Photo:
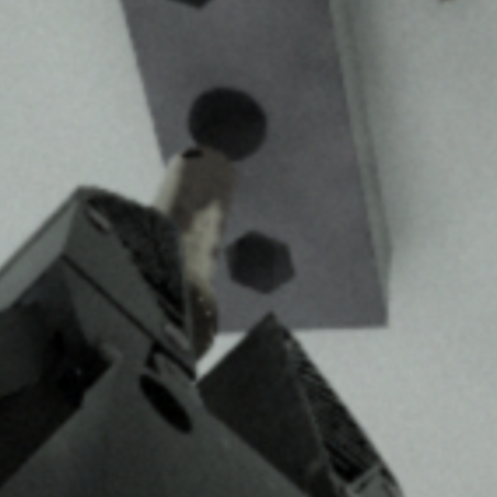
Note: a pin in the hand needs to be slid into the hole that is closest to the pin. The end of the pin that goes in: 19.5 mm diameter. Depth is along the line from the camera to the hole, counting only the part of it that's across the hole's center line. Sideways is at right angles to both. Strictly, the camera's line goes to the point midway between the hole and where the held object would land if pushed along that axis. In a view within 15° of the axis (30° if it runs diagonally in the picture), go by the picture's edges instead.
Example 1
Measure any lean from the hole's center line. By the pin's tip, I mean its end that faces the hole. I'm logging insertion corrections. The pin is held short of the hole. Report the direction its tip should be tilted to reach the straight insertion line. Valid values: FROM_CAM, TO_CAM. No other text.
TO_CAM
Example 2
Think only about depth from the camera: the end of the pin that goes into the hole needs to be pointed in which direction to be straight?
Toward the camera
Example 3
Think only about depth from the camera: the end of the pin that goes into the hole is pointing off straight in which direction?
Away from the camera
